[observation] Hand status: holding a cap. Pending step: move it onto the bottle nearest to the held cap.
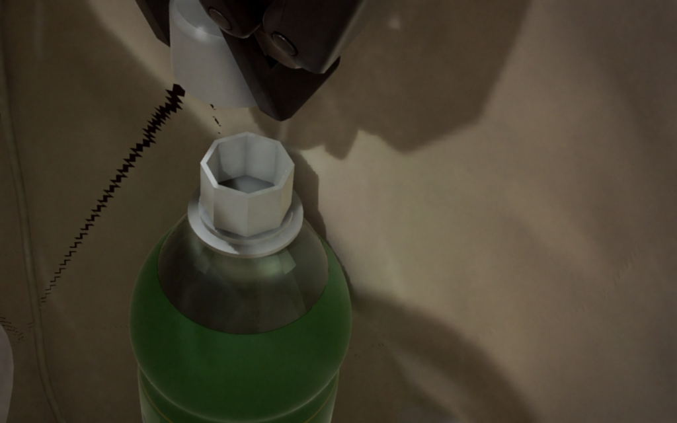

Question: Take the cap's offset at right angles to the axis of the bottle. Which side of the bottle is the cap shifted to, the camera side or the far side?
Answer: The camera side, 1.6 mm.
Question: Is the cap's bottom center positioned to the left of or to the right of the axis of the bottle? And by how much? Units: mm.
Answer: left, 4.1 mm
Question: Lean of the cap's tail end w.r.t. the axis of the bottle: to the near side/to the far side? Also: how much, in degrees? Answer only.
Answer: near side, 2°
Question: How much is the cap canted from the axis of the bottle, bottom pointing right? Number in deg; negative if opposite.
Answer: 0
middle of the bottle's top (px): (248, 163)
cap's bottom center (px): (235, 64)
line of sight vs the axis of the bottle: 45°
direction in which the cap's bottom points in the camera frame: [-0.10, 0.65, 0.75]
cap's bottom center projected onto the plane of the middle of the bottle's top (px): (232, 167)
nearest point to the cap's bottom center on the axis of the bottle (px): (252, 60)
